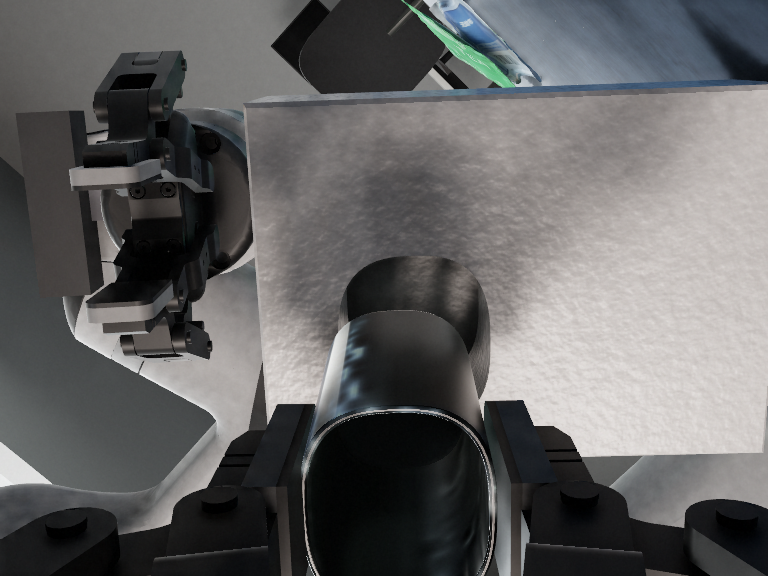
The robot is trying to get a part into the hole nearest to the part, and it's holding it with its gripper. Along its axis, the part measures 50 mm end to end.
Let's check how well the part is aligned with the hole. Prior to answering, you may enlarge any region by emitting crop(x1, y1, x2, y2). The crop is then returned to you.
crop(170, 136, 610, 576)
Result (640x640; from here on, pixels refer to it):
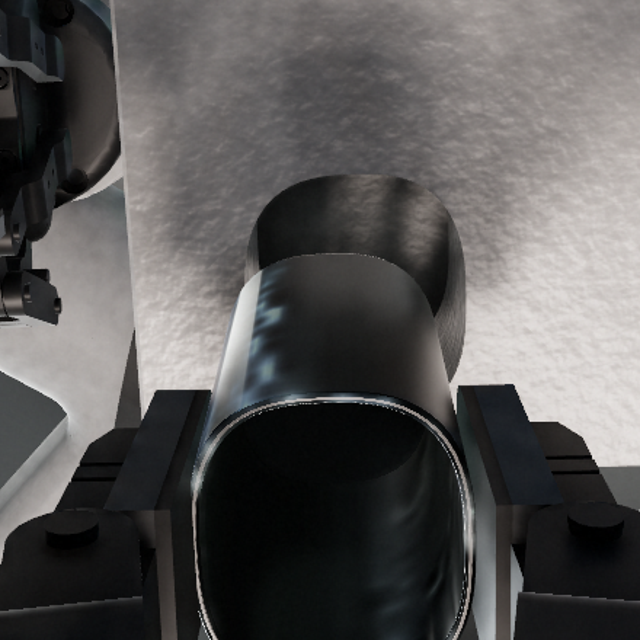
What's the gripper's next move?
Shift the part 3.5 mm right and 9.9 mm to the near side. Then slide it straight in.
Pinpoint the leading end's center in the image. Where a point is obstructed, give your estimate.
[333, 370]
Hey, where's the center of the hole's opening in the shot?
[355, 301]
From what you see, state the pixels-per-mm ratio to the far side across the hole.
6.4
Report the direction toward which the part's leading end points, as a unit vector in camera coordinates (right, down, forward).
[0.02, -0.28, 0.96]
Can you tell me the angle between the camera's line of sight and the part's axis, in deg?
23°
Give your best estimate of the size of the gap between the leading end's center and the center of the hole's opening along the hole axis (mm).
2.2 mm
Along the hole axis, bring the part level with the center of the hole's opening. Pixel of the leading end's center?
[333, 364]
